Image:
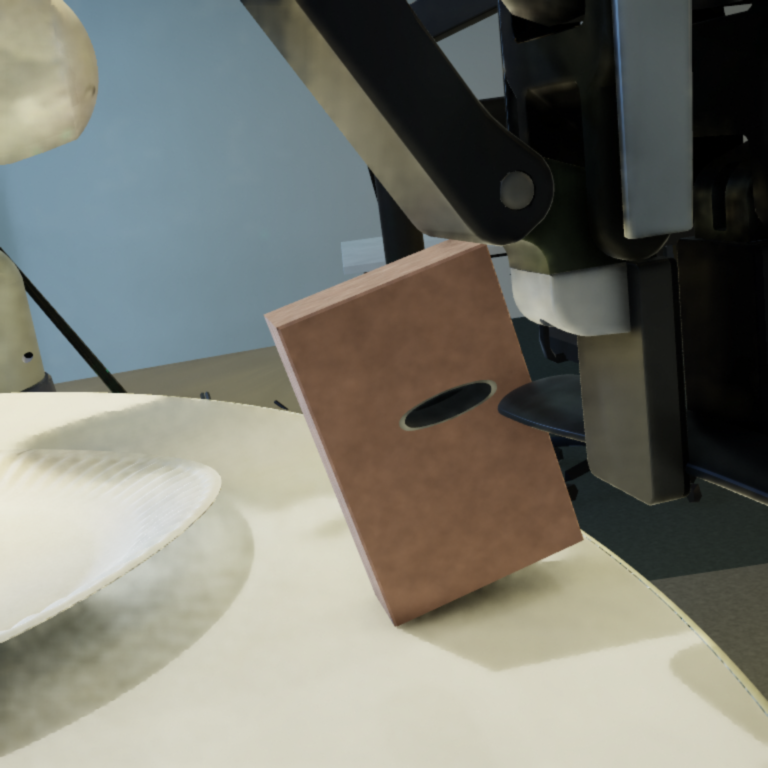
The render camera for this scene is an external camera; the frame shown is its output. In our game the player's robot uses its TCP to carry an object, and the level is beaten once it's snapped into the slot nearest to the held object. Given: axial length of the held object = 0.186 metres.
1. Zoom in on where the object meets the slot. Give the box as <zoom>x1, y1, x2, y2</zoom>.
<zoom>360, 230, 650, 520</zoom>
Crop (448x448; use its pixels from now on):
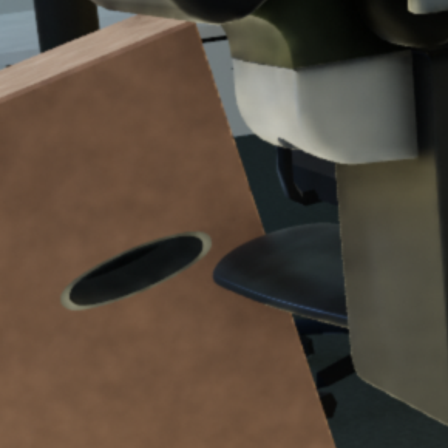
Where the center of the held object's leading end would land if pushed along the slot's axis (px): (210, 223)
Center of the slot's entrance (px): (136, 270)
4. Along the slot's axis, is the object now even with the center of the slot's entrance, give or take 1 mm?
No
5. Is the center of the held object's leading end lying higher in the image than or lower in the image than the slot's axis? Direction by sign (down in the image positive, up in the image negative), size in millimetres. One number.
-7
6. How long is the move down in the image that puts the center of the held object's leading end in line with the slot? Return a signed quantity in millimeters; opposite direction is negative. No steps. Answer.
7
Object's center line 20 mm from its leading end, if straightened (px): (306, 278)
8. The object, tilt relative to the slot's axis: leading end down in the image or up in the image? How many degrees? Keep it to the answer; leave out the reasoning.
Down, 5°
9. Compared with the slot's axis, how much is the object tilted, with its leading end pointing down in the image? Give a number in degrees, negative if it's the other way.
5
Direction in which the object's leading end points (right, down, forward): [-0.27, -0.11, 0.96]
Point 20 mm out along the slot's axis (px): (178, 301)
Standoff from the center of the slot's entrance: 17 mm
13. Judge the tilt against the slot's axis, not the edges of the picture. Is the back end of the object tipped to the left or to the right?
right
